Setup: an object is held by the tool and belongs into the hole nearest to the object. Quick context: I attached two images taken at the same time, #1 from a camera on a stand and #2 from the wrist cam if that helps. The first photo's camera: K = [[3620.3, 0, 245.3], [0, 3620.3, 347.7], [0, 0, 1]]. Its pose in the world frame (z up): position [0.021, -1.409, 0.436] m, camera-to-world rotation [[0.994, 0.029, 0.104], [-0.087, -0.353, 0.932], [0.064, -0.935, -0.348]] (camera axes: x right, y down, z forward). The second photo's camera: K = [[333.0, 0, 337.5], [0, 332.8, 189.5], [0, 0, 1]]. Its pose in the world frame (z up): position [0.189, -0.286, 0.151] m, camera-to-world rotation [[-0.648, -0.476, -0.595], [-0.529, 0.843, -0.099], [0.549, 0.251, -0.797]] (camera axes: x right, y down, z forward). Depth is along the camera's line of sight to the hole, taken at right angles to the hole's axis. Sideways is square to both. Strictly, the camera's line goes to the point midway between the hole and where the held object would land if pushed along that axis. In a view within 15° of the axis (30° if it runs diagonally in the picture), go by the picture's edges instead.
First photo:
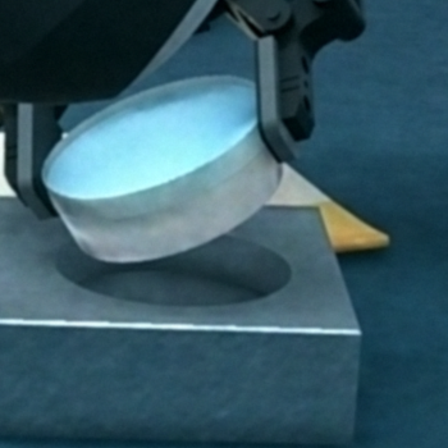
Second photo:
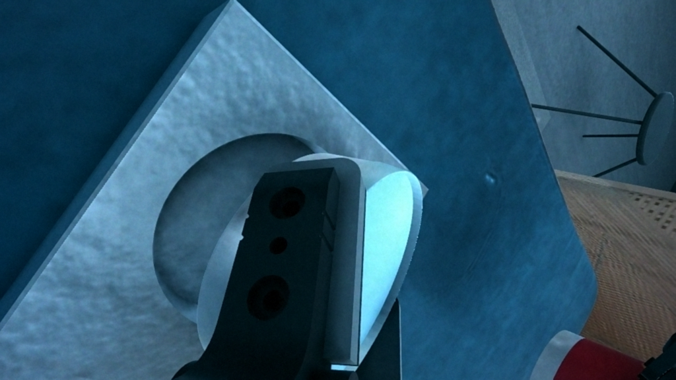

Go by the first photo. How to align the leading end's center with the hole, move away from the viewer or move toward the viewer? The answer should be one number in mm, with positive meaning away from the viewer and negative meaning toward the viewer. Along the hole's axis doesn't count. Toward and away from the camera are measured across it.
1
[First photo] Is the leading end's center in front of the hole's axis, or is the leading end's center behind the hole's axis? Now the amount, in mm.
1 mm in front
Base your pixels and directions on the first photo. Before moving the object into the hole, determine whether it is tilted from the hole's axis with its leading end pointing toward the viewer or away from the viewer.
Away
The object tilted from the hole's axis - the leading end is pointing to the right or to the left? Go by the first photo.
Right
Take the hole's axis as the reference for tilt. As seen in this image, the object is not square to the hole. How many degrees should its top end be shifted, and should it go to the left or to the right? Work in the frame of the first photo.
23 degrees, to the right
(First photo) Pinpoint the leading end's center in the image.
(180, 204)
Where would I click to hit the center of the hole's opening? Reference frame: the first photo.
(172, 265)
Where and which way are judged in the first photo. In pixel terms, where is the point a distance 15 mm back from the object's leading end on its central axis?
(165, 166)
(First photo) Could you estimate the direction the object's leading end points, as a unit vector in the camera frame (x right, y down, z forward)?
[0.33, 0.83, 0.45]
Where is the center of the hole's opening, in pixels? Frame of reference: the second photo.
(270, 237)
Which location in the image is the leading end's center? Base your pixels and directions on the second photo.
(294, 258)
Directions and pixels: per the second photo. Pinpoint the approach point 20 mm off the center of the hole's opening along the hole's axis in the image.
(293, 259)
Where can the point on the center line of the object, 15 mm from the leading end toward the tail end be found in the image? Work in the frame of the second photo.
(330, 279)
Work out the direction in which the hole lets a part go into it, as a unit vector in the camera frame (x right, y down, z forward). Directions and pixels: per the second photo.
[-0.55, -0.25, 0.80]
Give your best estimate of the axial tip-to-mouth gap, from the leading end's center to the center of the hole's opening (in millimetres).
22
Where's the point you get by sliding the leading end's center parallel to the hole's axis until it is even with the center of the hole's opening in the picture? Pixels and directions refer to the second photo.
(269, 234)
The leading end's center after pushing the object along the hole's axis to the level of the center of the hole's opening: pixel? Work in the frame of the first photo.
(177, 266)
